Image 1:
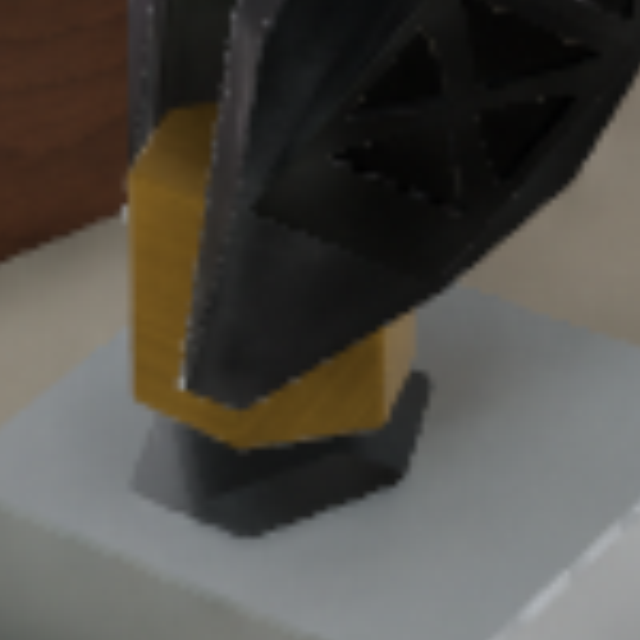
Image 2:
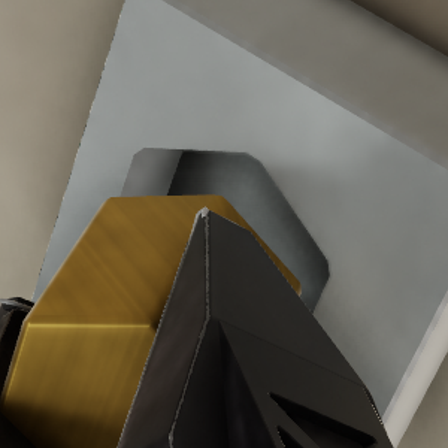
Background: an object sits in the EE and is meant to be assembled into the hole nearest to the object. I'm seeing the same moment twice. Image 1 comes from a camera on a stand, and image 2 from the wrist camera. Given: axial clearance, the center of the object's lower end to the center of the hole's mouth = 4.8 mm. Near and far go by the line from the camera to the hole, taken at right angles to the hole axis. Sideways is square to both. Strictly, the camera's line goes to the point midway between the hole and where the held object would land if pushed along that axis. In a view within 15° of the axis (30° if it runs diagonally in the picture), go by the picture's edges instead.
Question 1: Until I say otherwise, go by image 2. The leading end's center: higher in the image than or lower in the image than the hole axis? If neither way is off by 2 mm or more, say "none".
none

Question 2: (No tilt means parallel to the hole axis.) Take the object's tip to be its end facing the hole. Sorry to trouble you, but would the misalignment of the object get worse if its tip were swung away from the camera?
Yes

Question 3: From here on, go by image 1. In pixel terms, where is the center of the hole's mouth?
(282, 433)

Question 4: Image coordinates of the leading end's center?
(273, 383)

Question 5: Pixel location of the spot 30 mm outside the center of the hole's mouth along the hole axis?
(200, 117)

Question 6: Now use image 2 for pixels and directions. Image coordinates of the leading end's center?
(189, 282)

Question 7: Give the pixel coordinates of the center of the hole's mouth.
(213, 258)

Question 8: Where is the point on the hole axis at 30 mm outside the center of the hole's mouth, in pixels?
(33, 407)

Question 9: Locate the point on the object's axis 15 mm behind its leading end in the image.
(135, 380)

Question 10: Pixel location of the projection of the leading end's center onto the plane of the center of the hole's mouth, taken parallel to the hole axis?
(214, 261)

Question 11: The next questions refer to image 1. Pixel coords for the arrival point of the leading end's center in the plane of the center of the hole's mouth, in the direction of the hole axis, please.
(285, 432)

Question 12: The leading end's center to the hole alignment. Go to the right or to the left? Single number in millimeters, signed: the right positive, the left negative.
-0.3

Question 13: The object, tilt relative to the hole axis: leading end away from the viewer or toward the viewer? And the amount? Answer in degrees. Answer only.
6.2° toward
